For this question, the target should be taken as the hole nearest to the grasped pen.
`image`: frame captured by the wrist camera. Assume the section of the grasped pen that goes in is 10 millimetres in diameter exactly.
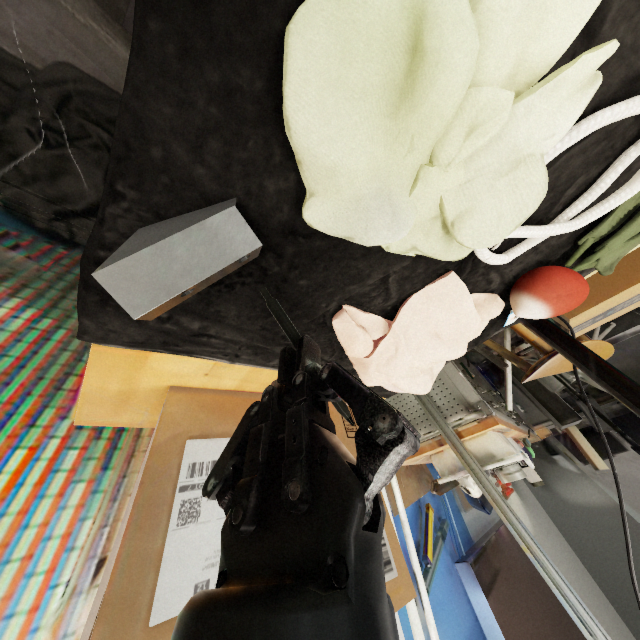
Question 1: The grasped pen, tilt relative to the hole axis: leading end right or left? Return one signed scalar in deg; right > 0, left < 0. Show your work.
Leading end at [262, 289]
50 mm back along its center line: [295, 338]
If it were straight, that would be at [297, 335]
The difference has a component of 3.0 px left
At about 1.14 px/mm, that's 3.0 / 1.14 = 2.6 mm
Its tail end leans asin(2.6 / 50) = 3° that way, so its leading end points right
Answer: 3
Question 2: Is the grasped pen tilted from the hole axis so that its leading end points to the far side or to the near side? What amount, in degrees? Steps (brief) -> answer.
If it were straight, the grasped pen would be seen about 87° from end-on
It's seen about 78° from end-on
Its tail end leans 87 - 78 = 9° to the near side, so its leading end points to the far side
Answer: far side, 9 degrees
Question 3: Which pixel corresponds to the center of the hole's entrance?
[244, 258]
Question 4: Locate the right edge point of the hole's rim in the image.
[250, 255]
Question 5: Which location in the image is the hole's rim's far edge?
[245, 260]
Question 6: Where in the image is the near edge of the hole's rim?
[243, 257]
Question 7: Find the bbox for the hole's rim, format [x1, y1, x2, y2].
[238, 254, 250, 262]
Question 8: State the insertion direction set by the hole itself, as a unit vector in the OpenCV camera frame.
[-0.56, -0.80, -0.22]
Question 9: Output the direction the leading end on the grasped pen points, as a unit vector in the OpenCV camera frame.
[-0.55, -0.83, -0.07]
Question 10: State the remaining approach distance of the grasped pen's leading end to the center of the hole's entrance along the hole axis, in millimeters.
27.1 mm
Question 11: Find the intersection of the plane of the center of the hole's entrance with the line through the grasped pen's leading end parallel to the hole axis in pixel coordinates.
[241, 261]
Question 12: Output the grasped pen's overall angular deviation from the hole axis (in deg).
9 degrees
